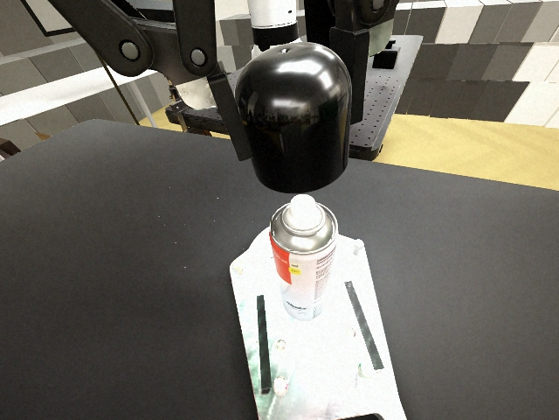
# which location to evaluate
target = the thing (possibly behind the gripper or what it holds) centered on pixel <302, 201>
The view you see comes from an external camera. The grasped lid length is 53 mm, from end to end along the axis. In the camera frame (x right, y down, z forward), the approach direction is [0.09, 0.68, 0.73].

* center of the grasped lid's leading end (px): [299, 159]
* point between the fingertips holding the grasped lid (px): [295, 138]
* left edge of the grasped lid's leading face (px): [254, 165]
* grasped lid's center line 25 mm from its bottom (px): [294, 118]
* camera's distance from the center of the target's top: 14.7 cm

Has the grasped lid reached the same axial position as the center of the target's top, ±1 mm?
no
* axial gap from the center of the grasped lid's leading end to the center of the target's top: 31 mm
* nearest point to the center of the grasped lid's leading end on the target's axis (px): [301, 162]
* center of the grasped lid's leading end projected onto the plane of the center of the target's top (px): [300, 199]

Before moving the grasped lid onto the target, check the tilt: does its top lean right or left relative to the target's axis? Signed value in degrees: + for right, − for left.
-5.2

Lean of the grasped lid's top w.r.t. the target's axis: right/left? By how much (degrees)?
5.2° left

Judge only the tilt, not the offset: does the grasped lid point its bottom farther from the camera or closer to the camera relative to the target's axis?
farther

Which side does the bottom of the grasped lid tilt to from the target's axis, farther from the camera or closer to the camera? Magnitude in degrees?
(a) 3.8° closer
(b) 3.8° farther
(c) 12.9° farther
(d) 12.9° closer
b

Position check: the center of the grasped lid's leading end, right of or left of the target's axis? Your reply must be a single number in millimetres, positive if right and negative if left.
-1

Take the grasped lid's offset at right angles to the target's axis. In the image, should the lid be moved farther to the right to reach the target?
Yes
